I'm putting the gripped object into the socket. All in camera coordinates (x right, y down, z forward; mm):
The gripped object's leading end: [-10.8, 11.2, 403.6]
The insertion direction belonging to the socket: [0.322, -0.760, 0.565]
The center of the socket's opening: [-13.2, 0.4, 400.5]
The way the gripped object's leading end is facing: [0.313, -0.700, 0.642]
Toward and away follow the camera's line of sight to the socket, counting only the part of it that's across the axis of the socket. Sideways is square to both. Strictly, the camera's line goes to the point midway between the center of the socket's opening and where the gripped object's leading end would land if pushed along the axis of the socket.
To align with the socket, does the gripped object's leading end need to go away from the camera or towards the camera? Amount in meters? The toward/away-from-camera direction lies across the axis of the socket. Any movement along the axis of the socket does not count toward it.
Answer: Towards, 0.008 m
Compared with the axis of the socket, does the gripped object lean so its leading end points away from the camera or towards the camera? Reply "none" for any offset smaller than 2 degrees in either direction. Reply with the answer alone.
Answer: Away
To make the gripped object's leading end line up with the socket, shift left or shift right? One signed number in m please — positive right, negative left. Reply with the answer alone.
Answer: -0.007
